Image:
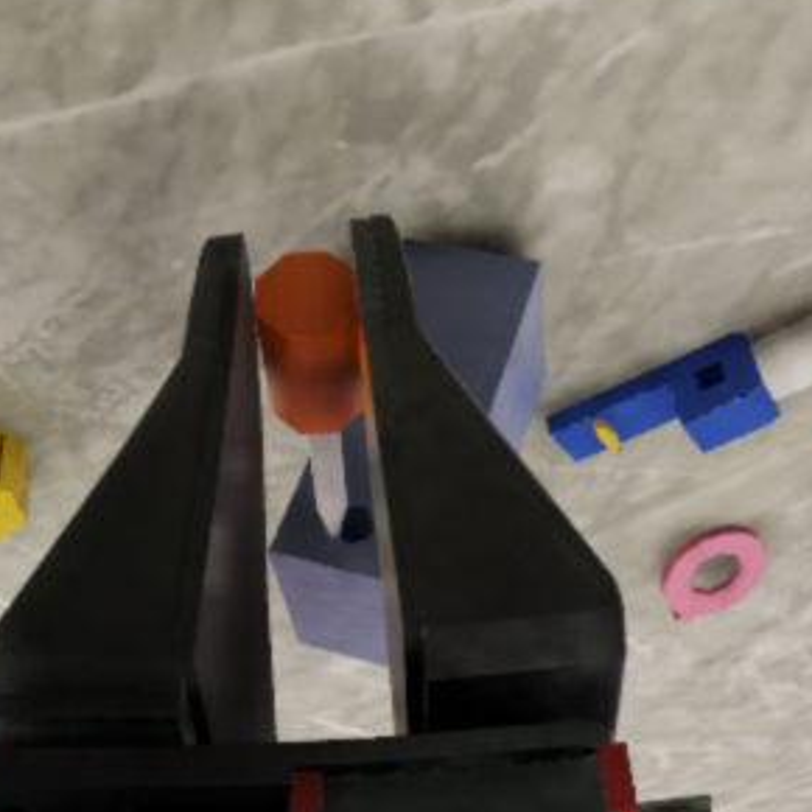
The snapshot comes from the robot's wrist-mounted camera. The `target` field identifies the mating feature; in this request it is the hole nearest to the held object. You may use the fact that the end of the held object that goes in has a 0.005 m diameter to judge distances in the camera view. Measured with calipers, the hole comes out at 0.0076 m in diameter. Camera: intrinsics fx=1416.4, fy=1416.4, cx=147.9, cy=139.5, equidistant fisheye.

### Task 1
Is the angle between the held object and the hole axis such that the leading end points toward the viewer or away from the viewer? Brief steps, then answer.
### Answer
Leading end at (334, 531)
50 mm back along its center line: (318, 387)
If it were straight, that would be at (291, 367)
The difference has a component of 24.8 px toward the viewer
At about 5.46 px/mm, that's 24.8 / 5.46 = 4.5 mm
Its back end leans asin(4.5 / 50) = 5° that way, so its leading end points away from the viewer
Answer: Away
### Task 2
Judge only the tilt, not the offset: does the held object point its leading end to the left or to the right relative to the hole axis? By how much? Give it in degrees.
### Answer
Left, 4 deg
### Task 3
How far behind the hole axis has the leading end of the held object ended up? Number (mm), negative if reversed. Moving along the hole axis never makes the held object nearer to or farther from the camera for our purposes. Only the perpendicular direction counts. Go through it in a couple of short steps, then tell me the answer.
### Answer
Leading end at (334, 531), hole at (354, 524)
Gap along the axis ≈ 3.4 mm
Pushed straight in, it lands at (337, 541)
Its miss has a component of 12.0 px toward the viewer
Scale that way ≈ 4.81 px/mm
Offset = 12.0 / 4.81 = 2.5 mm
Answer: -2.5
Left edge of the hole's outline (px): (333, 529)
